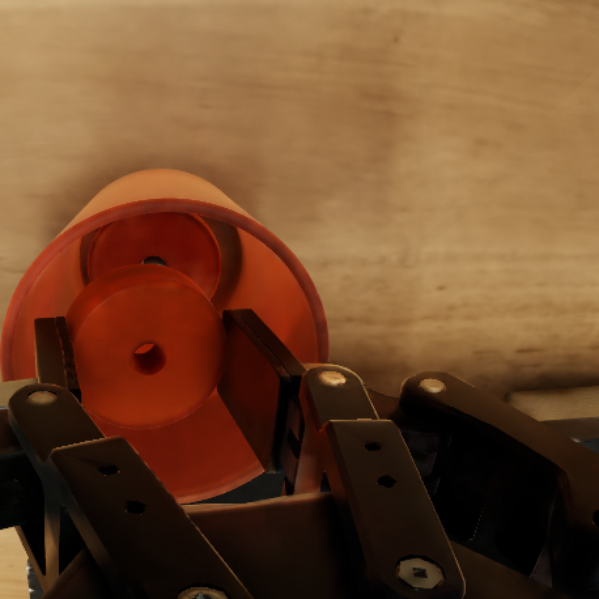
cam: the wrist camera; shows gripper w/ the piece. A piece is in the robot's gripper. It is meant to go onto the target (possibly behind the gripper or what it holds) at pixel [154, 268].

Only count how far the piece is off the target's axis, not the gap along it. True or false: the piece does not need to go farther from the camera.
True

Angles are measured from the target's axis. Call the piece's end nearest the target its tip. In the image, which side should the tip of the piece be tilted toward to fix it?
Right

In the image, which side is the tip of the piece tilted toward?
Left

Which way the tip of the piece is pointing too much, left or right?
It points too much to the left.

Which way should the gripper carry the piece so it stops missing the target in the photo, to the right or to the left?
It should carry it to the right.
